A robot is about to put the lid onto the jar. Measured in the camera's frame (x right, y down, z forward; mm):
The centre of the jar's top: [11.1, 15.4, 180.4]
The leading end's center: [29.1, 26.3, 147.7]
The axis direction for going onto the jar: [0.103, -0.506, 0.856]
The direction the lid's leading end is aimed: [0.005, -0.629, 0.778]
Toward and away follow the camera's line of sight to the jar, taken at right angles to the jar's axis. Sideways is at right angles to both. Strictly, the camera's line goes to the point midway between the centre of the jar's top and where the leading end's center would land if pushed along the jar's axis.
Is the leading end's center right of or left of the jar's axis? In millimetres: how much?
21.9 mm right
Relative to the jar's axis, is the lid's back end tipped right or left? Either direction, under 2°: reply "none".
right
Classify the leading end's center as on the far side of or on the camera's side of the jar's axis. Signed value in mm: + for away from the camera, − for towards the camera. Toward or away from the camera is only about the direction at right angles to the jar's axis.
-5.8
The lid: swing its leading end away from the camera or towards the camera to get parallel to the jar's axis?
away
